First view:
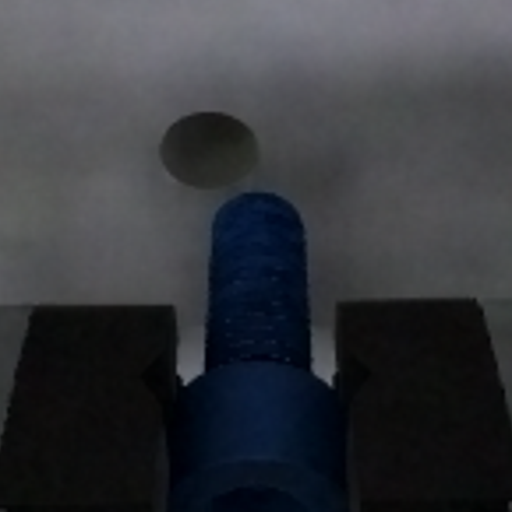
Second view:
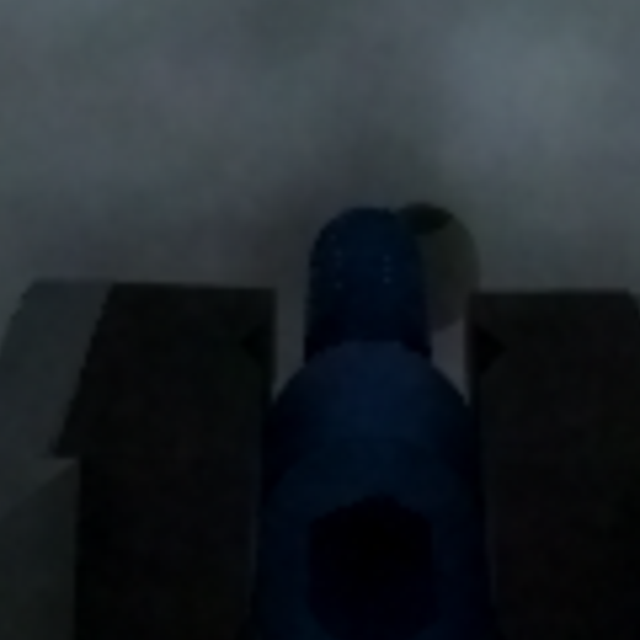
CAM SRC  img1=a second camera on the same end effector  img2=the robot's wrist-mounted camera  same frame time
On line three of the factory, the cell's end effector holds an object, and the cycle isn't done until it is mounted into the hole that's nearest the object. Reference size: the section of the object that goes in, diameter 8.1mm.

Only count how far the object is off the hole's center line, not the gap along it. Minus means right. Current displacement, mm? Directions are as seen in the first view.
-4.4 mm
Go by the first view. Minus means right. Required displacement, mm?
4.4 mm
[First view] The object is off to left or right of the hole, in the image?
Right
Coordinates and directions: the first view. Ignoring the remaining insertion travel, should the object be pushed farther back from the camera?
No.
